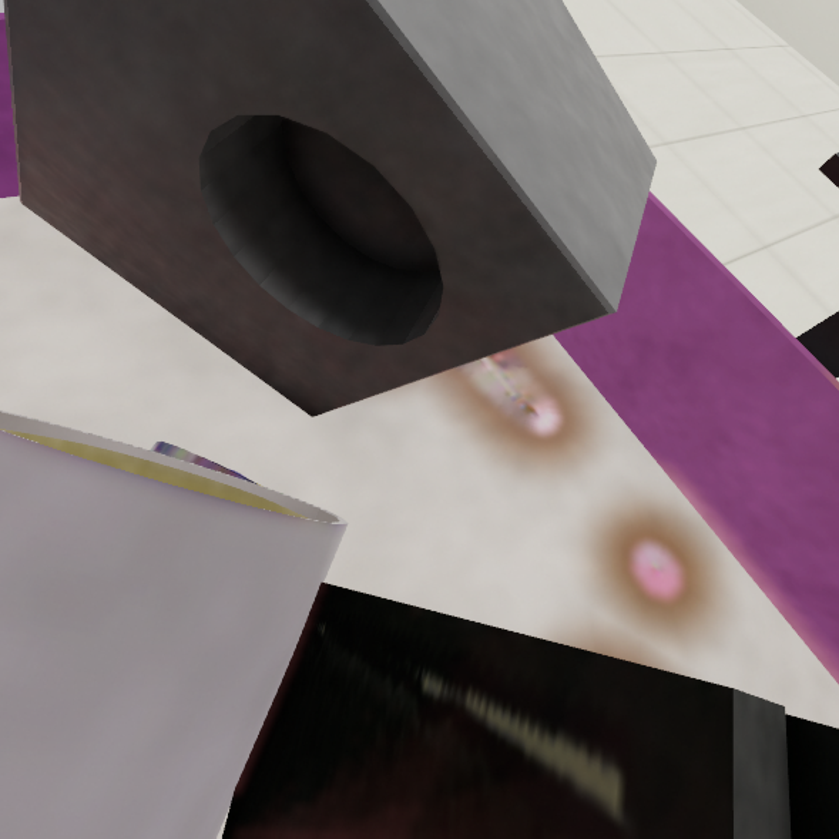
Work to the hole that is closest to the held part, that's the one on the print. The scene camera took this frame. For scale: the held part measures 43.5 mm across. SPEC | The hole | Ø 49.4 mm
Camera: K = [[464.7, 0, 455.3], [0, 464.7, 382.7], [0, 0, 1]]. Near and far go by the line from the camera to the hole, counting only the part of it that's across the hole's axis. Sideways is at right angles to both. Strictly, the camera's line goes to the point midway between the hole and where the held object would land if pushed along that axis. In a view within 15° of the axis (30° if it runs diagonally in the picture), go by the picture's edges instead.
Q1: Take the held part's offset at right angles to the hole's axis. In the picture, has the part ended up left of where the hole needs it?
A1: No

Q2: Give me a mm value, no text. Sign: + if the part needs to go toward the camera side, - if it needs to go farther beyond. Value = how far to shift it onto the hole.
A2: -9

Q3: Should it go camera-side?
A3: No.

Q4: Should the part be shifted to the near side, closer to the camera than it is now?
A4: No

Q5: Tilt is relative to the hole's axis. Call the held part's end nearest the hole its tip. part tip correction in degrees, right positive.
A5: 13.1

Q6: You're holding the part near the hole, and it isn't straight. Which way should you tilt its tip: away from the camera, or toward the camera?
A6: away

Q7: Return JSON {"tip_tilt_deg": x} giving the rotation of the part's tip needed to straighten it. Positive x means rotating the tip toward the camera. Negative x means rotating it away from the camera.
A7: {"tip_tilt_deg": -11.9}
